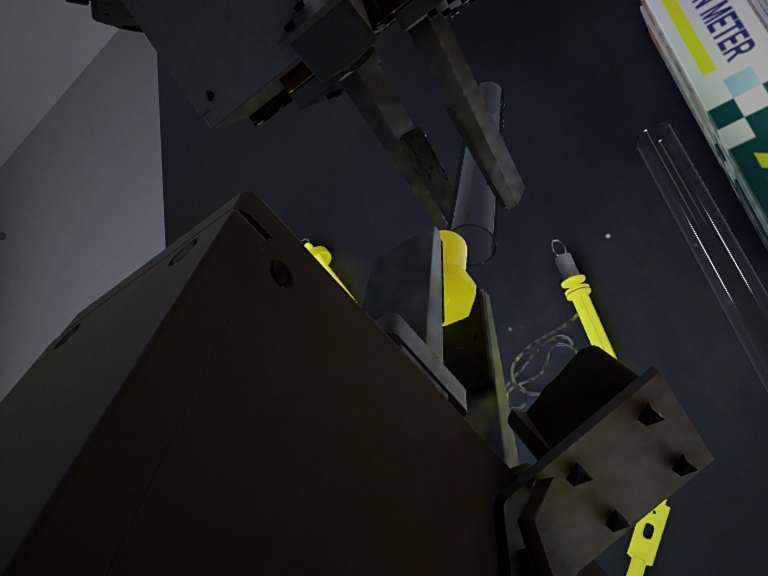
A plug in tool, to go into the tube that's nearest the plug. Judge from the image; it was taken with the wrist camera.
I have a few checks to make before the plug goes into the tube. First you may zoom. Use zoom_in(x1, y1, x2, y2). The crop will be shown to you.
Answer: zoom_in(360, 150, 520, 310)
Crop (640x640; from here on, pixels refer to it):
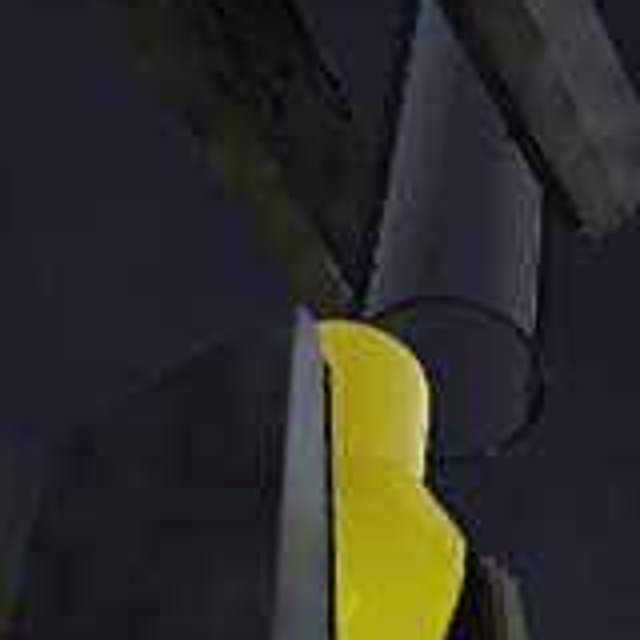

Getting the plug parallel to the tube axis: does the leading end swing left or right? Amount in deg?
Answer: Right, 1°

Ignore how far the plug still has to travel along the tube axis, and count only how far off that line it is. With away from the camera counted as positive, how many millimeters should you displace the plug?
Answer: -1.3 mm
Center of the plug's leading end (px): (339, 392)
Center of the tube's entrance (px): (440, 385)
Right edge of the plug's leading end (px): (428, 404)
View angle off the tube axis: 35°
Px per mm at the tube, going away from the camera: 9.0
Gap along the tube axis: 1.4 mm
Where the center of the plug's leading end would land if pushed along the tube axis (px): (341, 384)
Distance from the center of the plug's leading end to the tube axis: 9.0 mm
